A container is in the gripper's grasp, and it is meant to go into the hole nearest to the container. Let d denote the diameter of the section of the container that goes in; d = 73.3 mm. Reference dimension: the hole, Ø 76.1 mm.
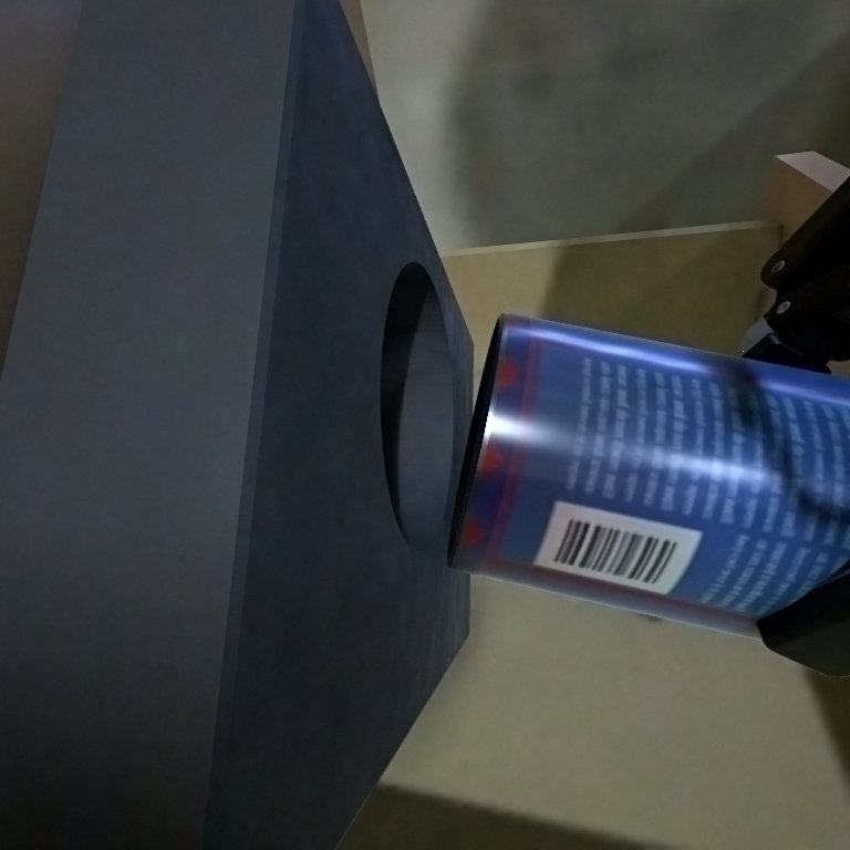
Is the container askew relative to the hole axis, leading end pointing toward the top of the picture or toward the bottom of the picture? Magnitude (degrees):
13 degrees up

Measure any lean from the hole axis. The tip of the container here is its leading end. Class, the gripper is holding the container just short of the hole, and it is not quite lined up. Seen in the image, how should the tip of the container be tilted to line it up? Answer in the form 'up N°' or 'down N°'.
down 13°

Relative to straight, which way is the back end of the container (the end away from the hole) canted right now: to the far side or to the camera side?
Far side

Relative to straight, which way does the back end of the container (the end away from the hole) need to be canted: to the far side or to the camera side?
Camera side

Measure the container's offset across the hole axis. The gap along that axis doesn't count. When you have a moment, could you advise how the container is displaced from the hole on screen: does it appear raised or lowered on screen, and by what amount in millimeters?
Lowered, 8.8 mm

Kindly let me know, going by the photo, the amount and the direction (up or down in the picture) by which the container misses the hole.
Down, 8.8 mm

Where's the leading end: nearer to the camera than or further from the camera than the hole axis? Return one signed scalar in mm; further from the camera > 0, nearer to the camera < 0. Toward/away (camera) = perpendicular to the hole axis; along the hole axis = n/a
+10.6
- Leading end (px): x=471, y=439
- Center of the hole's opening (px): x=427, y=408
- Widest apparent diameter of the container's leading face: 261 px
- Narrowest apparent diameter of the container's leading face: 11 px
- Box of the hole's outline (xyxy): [380, 261, 453, 551]
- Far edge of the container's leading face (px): x=469, y=432
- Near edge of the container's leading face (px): x=476, y=451
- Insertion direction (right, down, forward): [-0.97, 0.01, 0.24]
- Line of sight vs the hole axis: 76 degrees
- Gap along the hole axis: 10.6 mm
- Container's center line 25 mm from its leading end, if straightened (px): x=561, y=438
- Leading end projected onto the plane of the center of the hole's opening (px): x=436, y=439
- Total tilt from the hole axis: 16 degrees
